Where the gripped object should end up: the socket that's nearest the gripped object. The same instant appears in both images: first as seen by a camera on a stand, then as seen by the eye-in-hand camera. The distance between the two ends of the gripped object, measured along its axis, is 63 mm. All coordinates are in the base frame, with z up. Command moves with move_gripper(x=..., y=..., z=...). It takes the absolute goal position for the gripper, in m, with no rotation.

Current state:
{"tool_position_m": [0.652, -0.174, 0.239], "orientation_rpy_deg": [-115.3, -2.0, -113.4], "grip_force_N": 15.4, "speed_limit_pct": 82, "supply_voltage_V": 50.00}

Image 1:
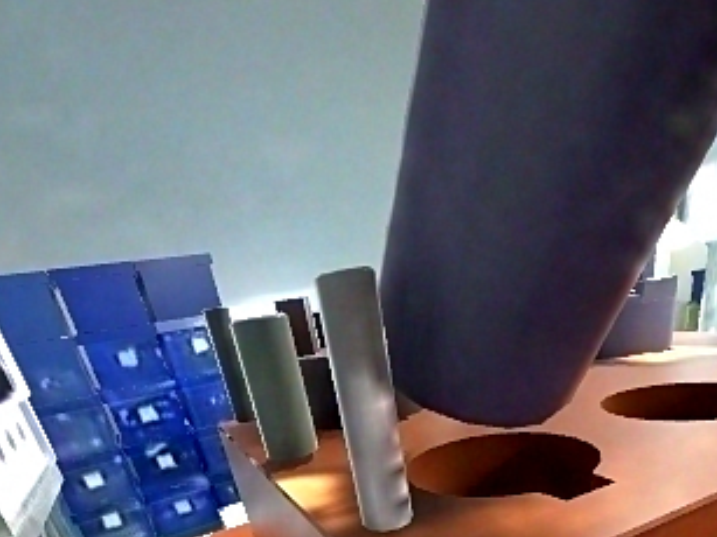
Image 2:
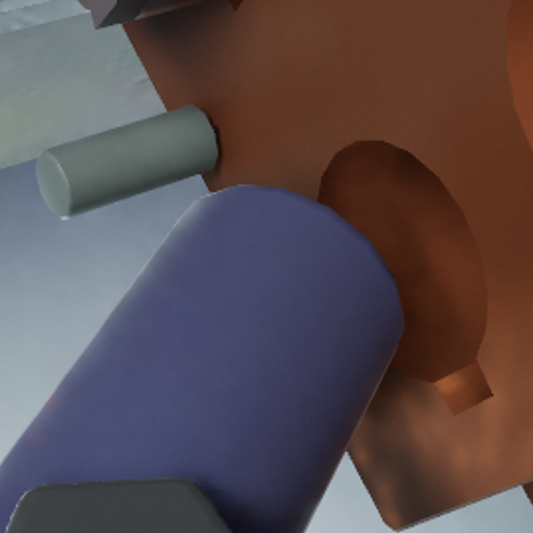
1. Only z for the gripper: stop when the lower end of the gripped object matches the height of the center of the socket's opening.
move_gripper(x=0.652, y=-0.174, z=0.226)
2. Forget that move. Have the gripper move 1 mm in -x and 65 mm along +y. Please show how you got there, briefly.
Now at [0.652, -0.174, 0.239]
Move by [-0.001, 0.065, 0.000]
x: 0.652 - 0.001 = 0.651
y: -0.174 + 0.065 = -0.109
z: 0.239 + 0.000 = 0.239
=> move_gripper(x=0.651, y=-0.109, z=0.239)
